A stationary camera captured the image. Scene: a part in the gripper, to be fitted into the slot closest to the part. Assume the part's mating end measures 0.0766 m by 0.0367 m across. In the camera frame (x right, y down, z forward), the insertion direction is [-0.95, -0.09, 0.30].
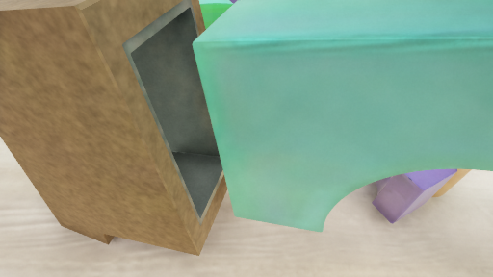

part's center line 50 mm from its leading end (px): [374, 130]
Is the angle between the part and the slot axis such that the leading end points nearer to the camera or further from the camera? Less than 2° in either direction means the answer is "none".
none
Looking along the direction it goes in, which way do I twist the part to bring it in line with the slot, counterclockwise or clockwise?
Twist it 2° counterclockwise.
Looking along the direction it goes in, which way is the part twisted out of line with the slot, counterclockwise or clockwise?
It's twisted 2° clockwise out of line.
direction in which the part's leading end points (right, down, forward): [-0.95, -0.10, 0.29]
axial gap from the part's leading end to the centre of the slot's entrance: 16 mm
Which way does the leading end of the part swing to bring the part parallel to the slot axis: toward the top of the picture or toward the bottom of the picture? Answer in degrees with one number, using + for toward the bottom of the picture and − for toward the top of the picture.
0
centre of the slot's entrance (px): [195, 123]
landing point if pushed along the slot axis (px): [195, 116]
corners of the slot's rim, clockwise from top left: [130, 53], [190, 5], [228, 158], [200, 219]
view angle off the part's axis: 70°
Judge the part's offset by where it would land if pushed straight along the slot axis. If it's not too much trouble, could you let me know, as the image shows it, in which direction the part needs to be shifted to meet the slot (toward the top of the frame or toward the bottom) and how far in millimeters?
Toward the bottom of the frame, 3 mm
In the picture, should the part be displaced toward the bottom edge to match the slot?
Yes
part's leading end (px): [234, 118]
